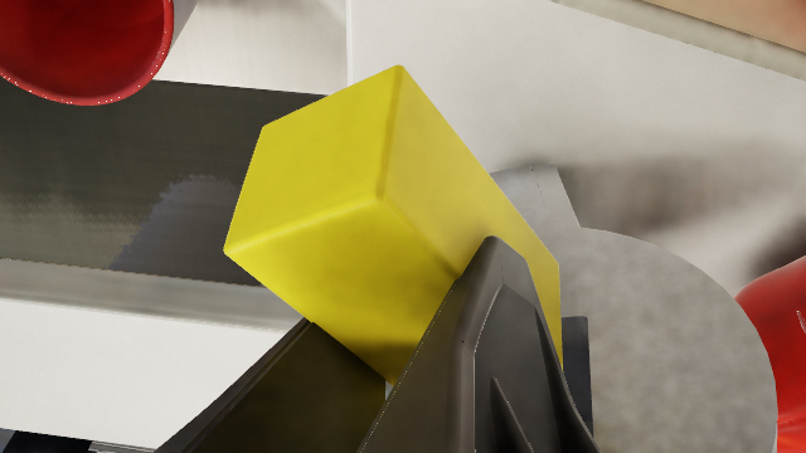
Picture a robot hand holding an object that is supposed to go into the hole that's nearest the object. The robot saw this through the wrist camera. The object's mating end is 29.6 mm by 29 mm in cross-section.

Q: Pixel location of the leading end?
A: [496, 340]
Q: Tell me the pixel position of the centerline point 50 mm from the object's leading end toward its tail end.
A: [347, 194]
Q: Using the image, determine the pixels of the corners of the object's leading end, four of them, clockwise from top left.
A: [439, 297], [560, 263], [566, 392], [430, 419]
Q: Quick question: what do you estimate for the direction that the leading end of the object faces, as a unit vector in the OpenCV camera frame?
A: [0.55, 0.56, 0.62]
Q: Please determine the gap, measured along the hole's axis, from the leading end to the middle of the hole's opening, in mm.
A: 7.7 mm
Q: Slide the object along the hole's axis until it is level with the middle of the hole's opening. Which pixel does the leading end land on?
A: [504, 365]
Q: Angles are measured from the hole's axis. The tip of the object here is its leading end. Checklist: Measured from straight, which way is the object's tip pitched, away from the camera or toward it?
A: The tip is pitched 7° away from the camera.
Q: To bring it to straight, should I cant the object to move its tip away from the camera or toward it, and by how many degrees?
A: Tip toward the camera, 7°
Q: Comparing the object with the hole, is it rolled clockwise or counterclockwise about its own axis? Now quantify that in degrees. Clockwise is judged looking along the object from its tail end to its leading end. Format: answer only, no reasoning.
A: Clockwise, 2°
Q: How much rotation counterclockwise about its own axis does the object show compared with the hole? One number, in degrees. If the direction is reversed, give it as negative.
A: -2
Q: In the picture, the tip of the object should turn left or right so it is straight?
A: left
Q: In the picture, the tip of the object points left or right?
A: right
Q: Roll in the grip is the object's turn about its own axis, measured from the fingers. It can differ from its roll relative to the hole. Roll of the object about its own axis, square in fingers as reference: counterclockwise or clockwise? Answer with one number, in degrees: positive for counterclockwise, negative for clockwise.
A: -1
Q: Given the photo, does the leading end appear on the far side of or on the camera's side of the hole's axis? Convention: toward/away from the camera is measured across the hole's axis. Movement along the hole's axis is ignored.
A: Far side
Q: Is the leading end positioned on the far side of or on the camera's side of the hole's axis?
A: Far side
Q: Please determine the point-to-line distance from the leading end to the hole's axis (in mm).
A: 4.2 mm
